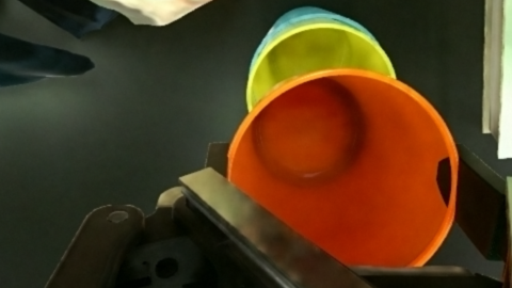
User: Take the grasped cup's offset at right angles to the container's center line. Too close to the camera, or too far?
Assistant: Too far.
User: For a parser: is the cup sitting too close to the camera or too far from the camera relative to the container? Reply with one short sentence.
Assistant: It is too far from the camera.
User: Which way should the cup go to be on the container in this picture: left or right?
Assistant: right
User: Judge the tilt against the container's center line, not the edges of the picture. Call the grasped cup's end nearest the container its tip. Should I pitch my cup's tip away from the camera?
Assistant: No.
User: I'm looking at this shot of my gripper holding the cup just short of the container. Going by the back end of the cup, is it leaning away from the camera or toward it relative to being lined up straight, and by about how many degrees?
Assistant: Toward the camera, 11.4°
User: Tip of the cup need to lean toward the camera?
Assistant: Yes
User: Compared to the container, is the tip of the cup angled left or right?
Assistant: Left.
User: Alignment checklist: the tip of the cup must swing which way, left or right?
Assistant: right
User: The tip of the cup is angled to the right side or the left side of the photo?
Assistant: It is angled to the left side.
